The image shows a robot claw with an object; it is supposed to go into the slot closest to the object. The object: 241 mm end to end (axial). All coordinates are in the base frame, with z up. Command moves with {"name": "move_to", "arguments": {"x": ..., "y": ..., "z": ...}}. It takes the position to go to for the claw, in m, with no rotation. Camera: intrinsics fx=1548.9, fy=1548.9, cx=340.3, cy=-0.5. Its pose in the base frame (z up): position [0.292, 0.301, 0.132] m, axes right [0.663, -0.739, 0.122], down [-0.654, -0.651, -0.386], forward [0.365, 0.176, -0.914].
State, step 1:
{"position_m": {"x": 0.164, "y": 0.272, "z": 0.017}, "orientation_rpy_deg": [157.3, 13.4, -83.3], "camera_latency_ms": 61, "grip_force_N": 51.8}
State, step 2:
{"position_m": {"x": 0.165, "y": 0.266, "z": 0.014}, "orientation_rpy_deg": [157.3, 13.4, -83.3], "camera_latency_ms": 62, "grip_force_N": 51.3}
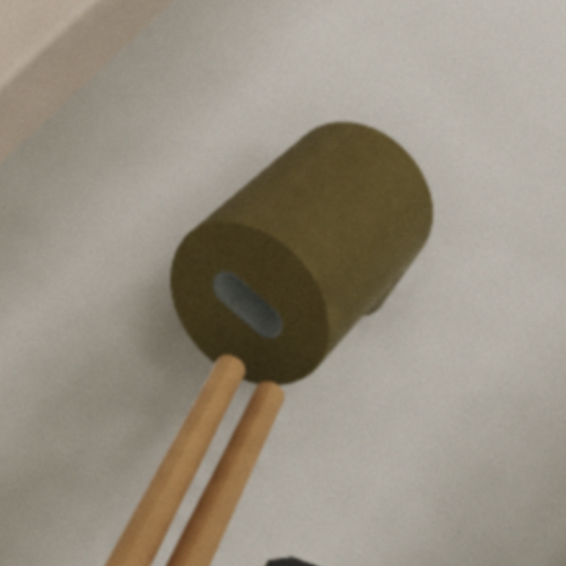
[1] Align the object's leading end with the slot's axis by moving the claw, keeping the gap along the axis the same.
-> {"name": "move_to", "arguments": {"x": 0.162, "y": 0.275, "z": 0.010}}
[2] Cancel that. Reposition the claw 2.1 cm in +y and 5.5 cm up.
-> {"name": "move_to", "arguments": {"x": 0.165, "y": 0.287, "z": 0.069}}
